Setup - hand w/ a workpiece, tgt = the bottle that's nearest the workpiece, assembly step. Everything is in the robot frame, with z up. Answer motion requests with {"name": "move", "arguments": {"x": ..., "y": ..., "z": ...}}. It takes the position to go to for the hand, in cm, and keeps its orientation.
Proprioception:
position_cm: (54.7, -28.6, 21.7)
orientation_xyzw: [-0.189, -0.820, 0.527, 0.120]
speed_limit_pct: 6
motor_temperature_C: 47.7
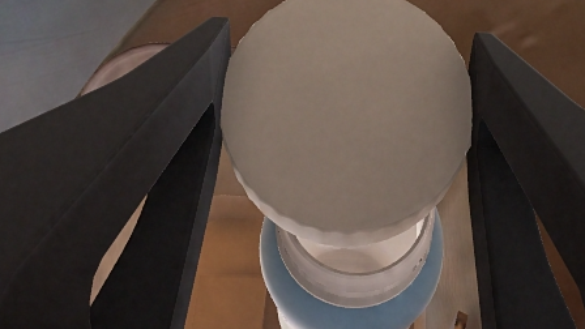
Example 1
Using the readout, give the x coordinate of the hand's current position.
54.7

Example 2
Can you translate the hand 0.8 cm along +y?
{"name": "move", "arguments": {"x": 54.7, "y": -27.8, "z": 21.7}}
